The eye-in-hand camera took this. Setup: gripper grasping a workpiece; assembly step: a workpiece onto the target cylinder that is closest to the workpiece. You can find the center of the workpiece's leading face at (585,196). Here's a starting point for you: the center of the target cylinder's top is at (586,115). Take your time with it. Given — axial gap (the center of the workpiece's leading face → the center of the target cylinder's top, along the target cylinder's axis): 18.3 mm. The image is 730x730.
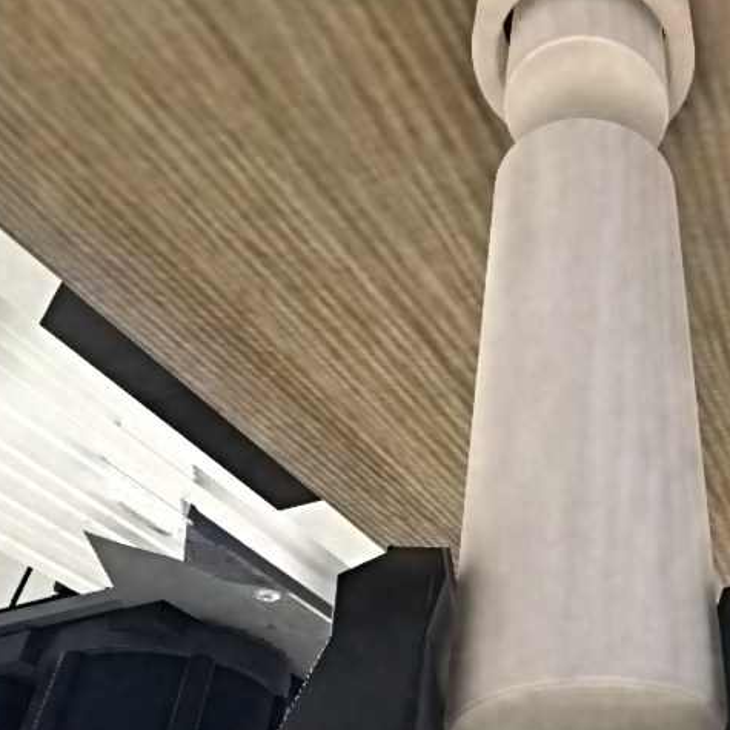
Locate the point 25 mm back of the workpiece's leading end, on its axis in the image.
(585,301)
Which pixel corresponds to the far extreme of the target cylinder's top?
(585,184)
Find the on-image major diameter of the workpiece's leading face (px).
180
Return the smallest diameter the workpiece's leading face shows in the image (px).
147
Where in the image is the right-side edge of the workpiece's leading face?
(674,199)
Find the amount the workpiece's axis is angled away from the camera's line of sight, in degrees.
37
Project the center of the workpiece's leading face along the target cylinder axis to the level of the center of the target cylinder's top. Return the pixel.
(586,131)
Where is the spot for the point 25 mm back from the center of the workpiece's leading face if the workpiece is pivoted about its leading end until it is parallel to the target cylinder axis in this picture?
(584,302)
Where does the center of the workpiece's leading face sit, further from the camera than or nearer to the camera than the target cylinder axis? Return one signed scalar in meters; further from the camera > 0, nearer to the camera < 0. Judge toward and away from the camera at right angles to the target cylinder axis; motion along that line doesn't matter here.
0.0032
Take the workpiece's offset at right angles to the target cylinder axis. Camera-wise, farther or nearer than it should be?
Farther
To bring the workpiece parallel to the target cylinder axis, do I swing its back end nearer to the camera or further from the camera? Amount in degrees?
1 degree further
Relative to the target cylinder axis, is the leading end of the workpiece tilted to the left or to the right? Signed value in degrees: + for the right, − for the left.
0
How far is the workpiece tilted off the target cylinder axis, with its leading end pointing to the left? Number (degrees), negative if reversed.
0
